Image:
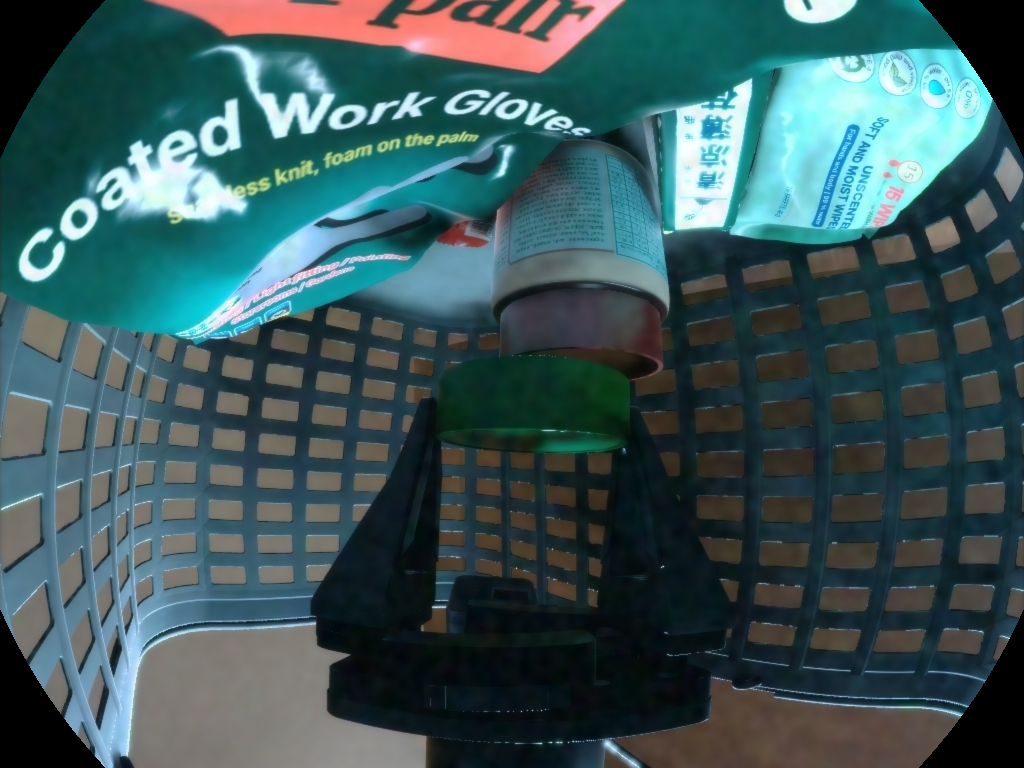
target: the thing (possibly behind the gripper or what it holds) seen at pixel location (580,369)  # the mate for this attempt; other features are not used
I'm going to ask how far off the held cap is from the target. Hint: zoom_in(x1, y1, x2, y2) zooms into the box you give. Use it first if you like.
zoom_in(410, 230, 810, 630)
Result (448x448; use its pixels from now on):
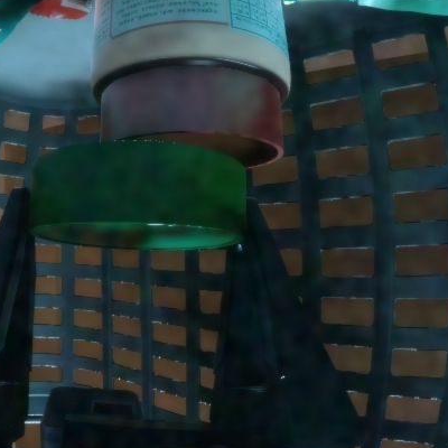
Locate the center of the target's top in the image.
[191, 156]
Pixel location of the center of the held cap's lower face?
[138, 175]
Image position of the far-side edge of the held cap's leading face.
[143, 198]
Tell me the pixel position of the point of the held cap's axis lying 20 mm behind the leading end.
[136, 238]
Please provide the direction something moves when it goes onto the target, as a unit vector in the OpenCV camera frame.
[0.04, -0.98, 0.18]
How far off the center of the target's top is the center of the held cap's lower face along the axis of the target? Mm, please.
6.7 mm
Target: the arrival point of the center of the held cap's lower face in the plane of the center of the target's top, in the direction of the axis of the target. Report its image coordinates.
[139, 154]
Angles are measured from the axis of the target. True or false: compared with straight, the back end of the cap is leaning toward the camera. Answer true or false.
true
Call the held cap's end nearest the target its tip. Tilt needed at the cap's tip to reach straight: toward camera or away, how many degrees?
Toward, 5°
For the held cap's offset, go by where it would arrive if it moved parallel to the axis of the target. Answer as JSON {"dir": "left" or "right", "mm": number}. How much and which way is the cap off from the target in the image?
{"dir": "left", "mm": 16.7}
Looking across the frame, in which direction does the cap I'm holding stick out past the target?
To the left.
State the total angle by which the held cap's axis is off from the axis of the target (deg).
5°
